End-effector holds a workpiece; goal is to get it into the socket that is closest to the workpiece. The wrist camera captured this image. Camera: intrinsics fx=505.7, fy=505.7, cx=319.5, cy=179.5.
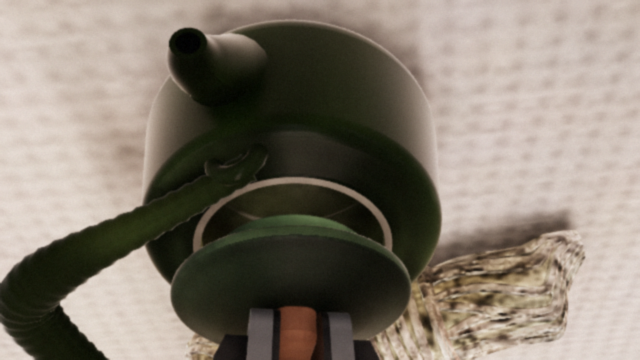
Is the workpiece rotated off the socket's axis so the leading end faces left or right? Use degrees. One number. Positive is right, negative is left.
0
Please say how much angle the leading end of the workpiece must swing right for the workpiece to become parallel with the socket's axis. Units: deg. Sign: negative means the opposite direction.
0
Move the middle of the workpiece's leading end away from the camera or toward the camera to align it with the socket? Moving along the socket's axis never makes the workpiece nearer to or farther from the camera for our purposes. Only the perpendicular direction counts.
Away
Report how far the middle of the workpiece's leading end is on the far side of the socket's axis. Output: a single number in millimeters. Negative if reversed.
-2.8
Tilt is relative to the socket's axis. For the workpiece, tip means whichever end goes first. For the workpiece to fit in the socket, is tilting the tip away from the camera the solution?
Yes
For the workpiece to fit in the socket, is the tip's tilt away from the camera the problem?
No
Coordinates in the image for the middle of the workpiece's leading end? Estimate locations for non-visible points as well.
[292, 261]
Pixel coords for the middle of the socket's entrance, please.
[293, 252]
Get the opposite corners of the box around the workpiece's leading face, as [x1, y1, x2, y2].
[214, 213, 368, 299]
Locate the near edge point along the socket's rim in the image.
[293, 183]
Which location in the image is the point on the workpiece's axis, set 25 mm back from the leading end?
[293, 349]
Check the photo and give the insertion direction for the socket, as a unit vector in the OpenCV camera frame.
[-0.04, -0.65, 0.76]
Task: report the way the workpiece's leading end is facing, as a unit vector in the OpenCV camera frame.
[-0.05, -0.74, 0.67]
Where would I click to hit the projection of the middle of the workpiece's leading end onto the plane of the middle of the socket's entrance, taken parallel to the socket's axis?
[292, 246]
